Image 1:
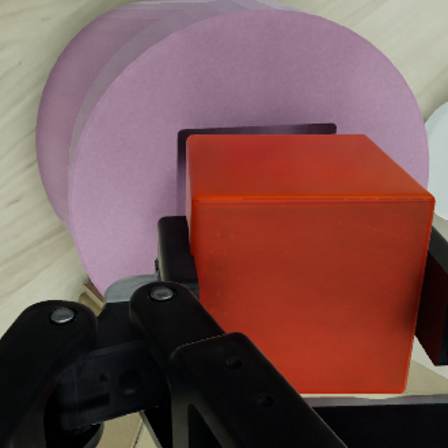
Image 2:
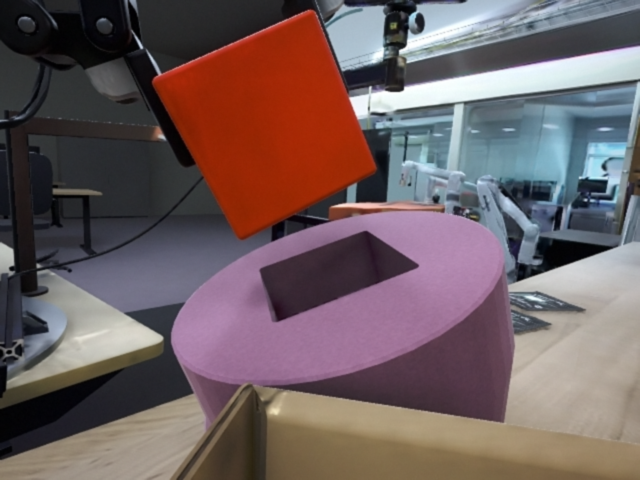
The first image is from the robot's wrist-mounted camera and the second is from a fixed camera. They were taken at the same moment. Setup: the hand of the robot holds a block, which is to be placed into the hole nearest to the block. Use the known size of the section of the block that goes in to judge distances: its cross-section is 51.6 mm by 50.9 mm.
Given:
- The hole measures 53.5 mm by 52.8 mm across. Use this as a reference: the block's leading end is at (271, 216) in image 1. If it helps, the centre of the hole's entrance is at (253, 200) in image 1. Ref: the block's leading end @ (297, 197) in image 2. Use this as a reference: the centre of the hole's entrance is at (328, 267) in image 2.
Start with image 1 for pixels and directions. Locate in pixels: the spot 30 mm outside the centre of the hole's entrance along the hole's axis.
(279, 239)

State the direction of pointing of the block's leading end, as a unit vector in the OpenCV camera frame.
[0.02, -0.37, 0.93]

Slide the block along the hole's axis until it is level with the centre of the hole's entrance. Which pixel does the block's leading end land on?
(247, 181)

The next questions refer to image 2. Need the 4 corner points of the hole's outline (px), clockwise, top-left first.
(258, 268), (366, 230), (421, 266), (272, 323)

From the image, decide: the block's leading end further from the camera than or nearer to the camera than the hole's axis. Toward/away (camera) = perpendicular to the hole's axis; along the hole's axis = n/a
further

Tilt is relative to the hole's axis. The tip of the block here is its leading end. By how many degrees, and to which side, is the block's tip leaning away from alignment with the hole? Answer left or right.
9 degrees, right

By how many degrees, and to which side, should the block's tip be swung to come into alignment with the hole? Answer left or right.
9 degrees, left

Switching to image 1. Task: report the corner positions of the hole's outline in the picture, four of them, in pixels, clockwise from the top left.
(176, 129), (337, 122), (322, 264), (176, 274)

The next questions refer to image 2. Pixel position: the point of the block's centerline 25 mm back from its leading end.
(268, 137)

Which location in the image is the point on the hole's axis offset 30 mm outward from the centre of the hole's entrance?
(307, 196)

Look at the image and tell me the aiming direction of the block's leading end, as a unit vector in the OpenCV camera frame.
[0.41, 0.86, 0.30]

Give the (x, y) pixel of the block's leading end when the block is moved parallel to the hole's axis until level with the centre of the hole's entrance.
(318, 264)

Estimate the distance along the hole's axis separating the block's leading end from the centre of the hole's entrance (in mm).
29

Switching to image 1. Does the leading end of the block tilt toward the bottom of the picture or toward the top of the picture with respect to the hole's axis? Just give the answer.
down

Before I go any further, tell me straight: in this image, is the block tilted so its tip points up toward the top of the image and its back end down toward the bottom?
No
